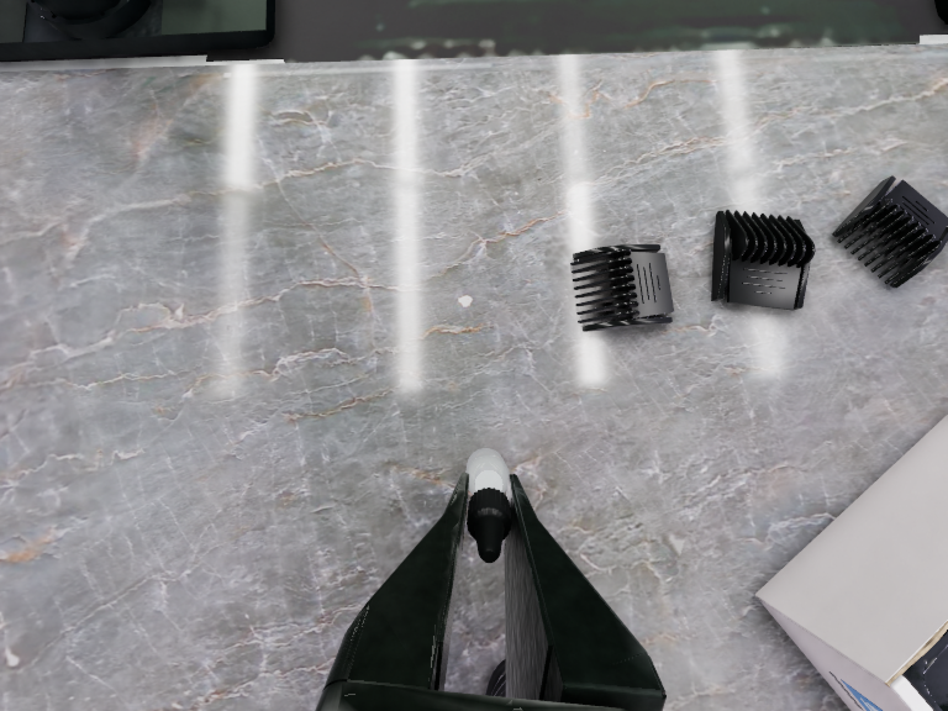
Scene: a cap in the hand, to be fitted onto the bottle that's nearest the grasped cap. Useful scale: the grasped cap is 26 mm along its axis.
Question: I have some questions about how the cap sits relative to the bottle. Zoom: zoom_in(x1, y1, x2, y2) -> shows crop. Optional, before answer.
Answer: zoom_in(430, 440, 560, 570)
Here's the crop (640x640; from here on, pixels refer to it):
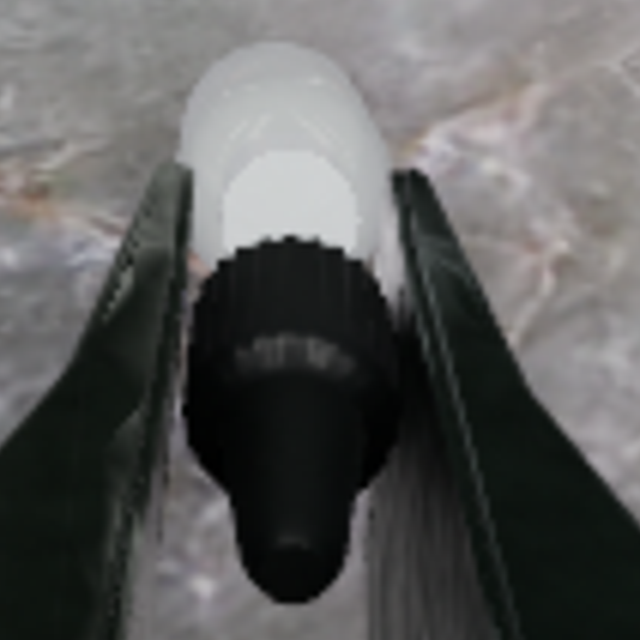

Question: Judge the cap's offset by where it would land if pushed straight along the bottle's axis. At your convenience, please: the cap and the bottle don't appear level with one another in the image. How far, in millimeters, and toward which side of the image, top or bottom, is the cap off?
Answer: Toward the bottom, 4 mm

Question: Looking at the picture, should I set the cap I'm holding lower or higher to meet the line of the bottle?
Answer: higher

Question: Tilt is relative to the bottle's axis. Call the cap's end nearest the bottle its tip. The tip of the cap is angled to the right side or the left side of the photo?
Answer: It is angled to the right side.

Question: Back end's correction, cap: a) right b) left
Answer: a

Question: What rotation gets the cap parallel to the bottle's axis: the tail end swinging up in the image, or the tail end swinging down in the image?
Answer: Up
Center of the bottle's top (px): [290, 221]
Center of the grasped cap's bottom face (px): [291, 324]
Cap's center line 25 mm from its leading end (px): [292, 569]
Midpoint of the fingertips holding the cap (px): [280, 325]
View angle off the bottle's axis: 12°
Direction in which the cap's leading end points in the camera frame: [0.03, -0.22, 0.98]

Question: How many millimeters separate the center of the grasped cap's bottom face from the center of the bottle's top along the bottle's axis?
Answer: Unclear when looking along the axis: probably 1 to 19 mm. A side view would help.
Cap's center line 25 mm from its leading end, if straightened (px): [307, 433]
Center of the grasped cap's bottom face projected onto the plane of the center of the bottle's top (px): [283, 272]
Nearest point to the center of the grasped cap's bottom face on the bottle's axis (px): [298, 267]
